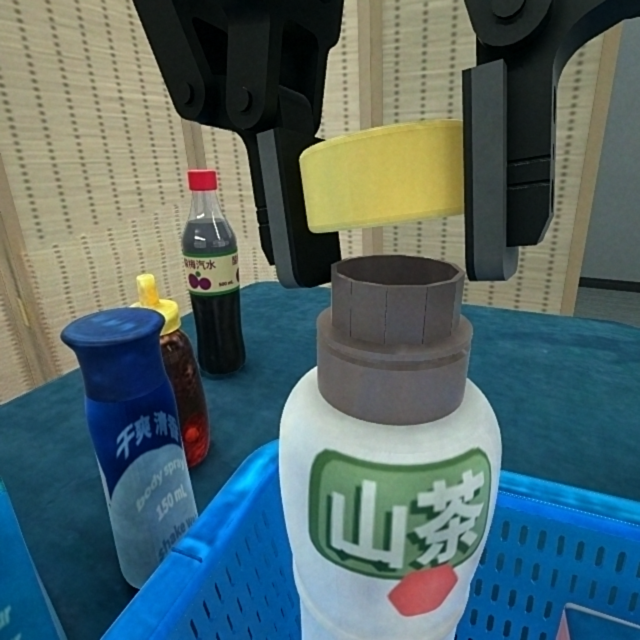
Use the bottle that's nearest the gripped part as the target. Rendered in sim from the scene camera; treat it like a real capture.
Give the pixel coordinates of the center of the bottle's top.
(395, 268)
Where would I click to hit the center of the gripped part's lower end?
(392, 222)
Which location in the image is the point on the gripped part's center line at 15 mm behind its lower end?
(386, 155)
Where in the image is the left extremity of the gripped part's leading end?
(310, 233)
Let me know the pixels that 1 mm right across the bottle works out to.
3.9
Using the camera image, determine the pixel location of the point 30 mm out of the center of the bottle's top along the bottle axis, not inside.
(403, 143)
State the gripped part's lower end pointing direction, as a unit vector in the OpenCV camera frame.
[0.13, 0.96, 0.23]
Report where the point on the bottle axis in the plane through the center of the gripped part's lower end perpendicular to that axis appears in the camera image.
(398, 219)
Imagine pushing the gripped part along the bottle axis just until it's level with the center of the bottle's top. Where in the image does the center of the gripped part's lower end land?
(390, 273)
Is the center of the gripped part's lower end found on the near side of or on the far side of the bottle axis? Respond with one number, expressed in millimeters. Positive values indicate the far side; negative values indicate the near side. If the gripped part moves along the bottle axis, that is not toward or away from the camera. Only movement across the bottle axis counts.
-5.6
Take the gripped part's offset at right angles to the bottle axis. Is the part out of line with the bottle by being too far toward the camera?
Yes
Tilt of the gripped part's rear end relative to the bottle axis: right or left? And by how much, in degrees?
Left, 8.3°
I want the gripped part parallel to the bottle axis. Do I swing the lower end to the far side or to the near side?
Far side
